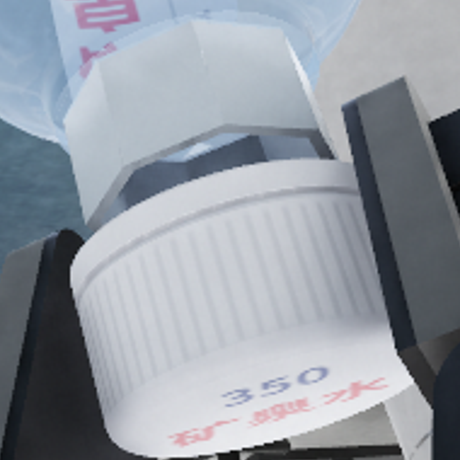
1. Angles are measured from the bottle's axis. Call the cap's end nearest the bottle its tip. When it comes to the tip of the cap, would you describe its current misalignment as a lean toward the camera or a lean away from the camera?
Toward
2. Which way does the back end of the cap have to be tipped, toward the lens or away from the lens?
Toward the lens
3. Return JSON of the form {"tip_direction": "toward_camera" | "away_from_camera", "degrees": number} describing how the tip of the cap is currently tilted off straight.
{"tip_direction": "toward_camera", "degrees": 5}
